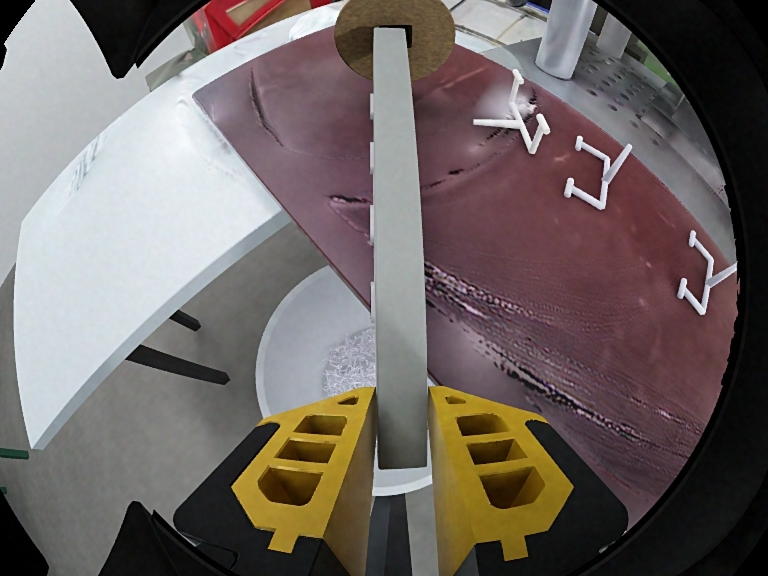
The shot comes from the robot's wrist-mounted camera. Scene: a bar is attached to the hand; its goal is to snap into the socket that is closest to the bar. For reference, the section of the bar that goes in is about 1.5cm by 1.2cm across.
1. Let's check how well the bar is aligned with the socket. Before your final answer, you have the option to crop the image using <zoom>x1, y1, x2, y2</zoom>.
<zoom>330, 0, 440, 110</zoom>
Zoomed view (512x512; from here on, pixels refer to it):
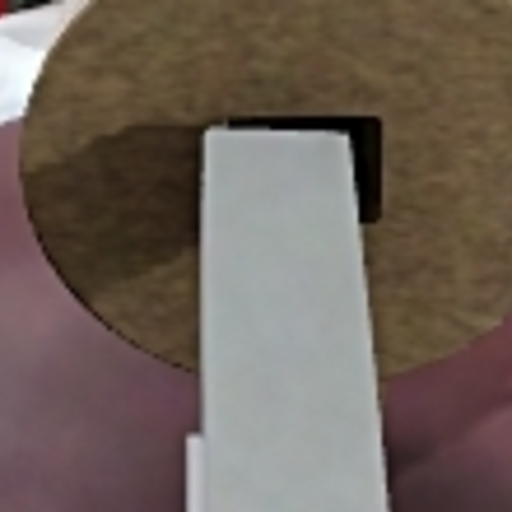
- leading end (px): (273, 170)
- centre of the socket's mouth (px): (304, 171)
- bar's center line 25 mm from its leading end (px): (280, 305)
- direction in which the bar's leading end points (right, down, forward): [-0.02, -0.99, 0.16]
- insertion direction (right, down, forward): [-0.01, -0.93, 0.38]
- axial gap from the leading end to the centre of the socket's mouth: 0.0080 m
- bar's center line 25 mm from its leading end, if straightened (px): (280, 259)
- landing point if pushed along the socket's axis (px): (272, 146)
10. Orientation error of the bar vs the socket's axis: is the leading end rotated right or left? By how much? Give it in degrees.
right, 1°
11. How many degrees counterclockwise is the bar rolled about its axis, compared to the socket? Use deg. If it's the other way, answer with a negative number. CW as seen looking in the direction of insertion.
-5
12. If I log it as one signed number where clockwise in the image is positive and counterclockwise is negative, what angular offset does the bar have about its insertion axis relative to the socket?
5°
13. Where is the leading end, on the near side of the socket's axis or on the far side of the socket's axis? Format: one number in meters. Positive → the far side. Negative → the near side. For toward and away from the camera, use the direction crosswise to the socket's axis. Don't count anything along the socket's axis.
-0.0036
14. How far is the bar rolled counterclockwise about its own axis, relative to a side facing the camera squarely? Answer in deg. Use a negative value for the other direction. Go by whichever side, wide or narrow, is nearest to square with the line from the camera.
-6
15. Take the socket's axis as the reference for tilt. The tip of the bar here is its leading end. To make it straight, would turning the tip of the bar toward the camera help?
No
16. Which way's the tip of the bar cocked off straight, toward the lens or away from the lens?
Toward
